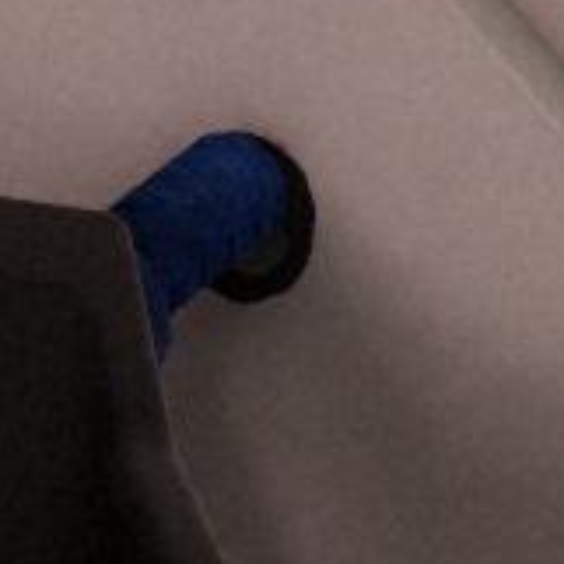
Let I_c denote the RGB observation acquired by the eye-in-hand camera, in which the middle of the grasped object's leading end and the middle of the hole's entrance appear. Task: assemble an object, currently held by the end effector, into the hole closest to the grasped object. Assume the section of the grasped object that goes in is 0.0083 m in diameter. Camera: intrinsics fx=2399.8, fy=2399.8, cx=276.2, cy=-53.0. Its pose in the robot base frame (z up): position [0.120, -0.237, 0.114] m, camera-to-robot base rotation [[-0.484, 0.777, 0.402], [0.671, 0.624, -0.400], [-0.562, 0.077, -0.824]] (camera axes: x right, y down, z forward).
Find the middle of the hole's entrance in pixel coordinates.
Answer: (241, 217)

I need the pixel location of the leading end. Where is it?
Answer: (236, 182)

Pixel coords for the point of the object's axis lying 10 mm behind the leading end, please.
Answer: (166, 240)

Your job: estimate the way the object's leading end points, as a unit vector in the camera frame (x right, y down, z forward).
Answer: [0.47, -0.31, 0.83]

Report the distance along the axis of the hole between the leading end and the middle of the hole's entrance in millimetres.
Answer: 2.3 mm

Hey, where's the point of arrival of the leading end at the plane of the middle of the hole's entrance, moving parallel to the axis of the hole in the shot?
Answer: (255, 177)

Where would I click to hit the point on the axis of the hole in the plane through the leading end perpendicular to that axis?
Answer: (223, 222)

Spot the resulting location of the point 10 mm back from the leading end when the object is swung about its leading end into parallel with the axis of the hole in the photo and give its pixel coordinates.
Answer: (152, 205)

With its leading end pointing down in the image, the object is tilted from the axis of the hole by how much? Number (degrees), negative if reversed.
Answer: -15

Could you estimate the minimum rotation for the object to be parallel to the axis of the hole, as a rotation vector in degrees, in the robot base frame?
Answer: [12, -8, 0]

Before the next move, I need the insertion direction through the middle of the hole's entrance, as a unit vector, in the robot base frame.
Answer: [0.00, 0.00, -1.00]

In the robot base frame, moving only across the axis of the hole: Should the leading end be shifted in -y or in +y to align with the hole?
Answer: +y

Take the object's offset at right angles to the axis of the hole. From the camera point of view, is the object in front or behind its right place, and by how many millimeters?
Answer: In front, 2.1 mm

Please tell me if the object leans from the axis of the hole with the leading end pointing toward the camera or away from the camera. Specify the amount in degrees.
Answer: Away, 1 deg

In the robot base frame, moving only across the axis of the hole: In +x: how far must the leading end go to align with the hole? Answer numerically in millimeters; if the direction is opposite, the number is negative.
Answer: 3.2
